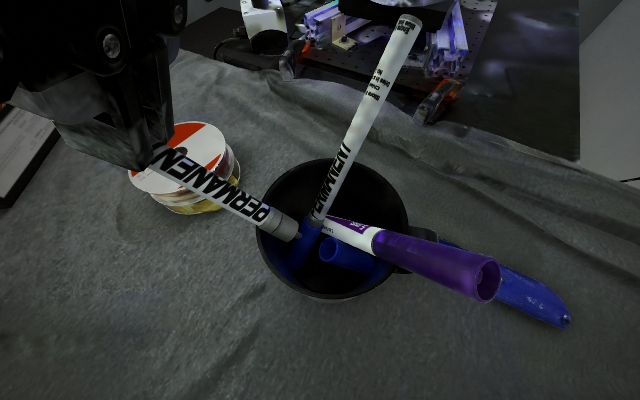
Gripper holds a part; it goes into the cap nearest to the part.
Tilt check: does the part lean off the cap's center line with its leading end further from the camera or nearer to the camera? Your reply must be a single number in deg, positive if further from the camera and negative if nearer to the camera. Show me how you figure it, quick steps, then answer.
If it were straight, the part would be seen about 53° from end-on
It's seen about 57° from end-on
Its back end leans 57 - 53 = 4° further from the camera, so its leading end points nearer to the camera
Final answer: -4
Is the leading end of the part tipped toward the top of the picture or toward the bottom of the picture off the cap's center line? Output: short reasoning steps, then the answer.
Leading end at (300, 237)
50 mm back along its center line: (221, 191)
If it were straight, that would be at (216, 203)
The difference has a component of 12.4 px toward the top of the picture
At about 2.28 px/mm, that's 12.4 / 2.28 = 5.4 mm
Its back end leans asin(5.4 / 50) = 6° that way, so its leading end points toward the bottom of the picture
Final answer: down
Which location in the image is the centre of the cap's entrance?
(327, 249)
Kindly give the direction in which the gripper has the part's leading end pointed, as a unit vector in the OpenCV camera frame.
[0.68, 0.51, 0.53]
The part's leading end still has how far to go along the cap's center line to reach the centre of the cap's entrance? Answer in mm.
26.1 mm
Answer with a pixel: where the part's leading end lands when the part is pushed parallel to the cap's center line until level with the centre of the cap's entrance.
(329, 248)
